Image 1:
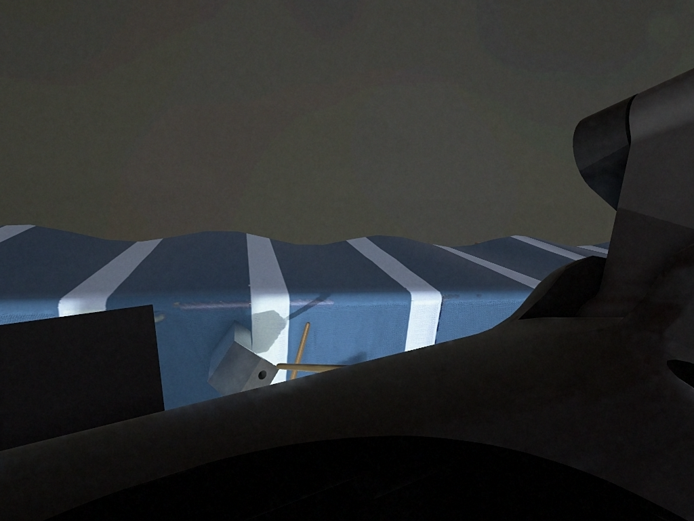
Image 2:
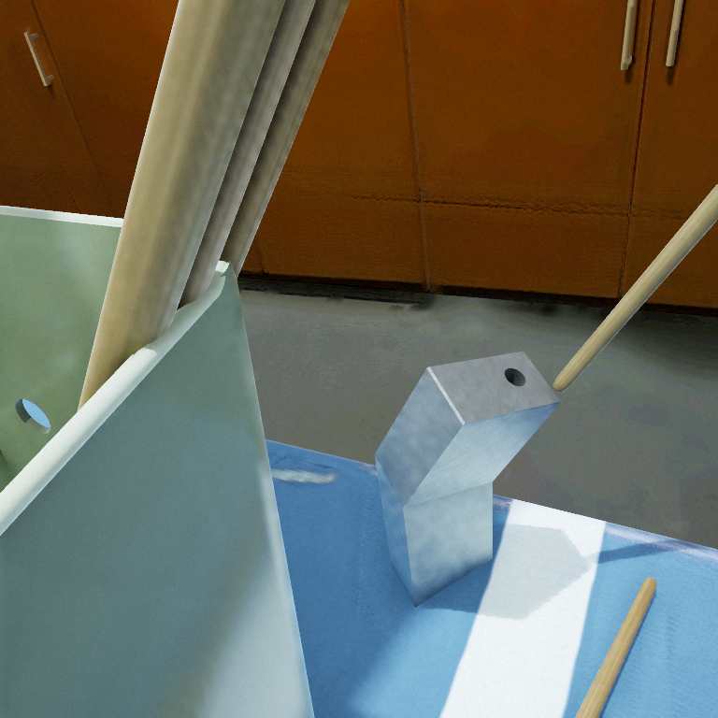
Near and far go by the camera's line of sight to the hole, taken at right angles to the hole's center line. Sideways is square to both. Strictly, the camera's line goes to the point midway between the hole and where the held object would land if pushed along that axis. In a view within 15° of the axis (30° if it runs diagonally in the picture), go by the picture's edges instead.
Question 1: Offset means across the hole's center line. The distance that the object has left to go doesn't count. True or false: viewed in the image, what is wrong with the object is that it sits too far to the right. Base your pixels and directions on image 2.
True
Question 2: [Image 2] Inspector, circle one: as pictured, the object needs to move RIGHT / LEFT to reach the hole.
Left
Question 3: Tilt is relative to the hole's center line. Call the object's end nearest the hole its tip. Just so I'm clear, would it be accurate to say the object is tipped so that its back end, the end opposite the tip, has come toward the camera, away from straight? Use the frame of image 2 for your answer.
No
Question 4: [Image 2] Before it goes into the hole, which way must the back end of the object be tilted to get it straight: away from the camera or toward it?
The back end must be tilted 17° toward the camera.
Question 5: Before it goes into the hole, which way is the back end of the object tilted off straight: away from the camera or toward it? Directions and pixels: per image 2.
The back end is tilted 17° away from the camera.
